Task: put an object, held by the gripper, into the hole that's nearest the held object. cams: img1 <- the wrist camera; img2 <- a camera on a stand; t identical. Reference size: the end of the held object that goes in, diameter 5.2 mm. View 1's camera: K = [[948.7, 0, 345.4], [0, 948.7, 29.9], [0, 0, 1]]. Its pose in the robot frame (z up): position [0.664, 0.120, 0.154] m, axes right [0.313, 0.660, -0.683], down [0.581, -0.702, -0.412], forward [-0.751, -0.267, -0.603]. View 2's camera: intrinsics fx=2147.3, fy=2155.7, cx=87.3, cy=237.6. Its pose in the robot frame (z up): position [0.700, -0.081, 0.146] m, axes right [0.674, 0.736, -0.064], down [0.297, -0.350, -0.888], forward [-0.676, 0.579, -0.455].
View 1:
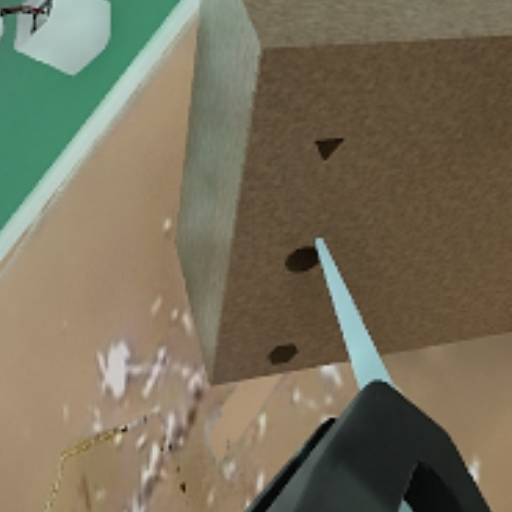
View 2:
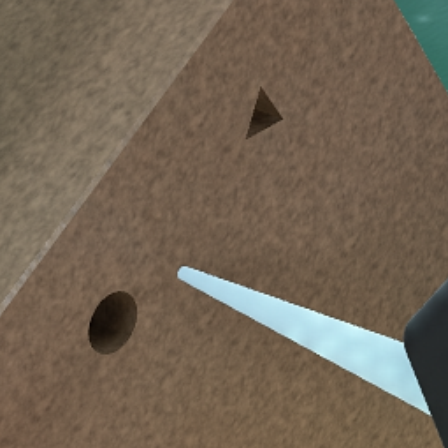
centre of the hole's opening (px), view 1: (303, 259)
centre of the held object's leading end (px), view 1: (319, 240)
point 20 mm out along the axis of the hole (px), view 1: (337, 354)
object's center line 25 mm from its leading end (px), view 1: (367, 365)
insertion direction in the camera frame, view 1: [-0.31, -0.58, 0.75]
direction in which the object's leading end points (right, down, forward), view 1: [-0.31, -0.58, 0.75]
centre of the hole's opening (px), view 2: (113, 322)
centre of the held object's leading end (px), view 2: (182, 272)
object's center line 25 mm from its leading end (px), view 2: (372, 357)
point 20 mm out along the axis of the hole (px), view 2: (258, 392)
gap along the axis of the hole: 3 mm
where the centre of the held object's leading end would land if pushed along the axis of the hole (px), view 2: (161, 263)
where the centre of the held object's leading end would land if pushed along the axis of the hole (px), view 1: (314, 227)
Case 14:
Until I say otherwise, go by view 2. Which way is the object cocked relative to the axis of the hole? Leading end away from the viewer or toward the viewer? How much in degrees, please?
0 degrees
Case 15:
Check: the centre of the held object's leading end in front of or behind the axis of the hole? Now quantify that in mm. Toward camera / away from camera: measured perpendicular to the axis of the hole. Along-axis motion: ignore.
behind, 3 mm
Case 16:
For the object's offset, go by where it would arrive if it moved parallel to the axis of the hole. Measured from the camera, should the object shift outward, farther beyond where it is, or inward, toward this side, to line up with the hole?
Inward
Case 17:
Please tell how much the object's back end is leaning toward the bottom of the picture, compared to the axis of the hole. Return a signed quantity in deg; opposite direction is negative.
0
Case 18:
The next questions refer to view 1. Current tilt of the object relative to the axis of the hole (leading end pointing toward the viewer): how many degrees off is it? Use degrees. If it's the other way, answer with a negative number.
0
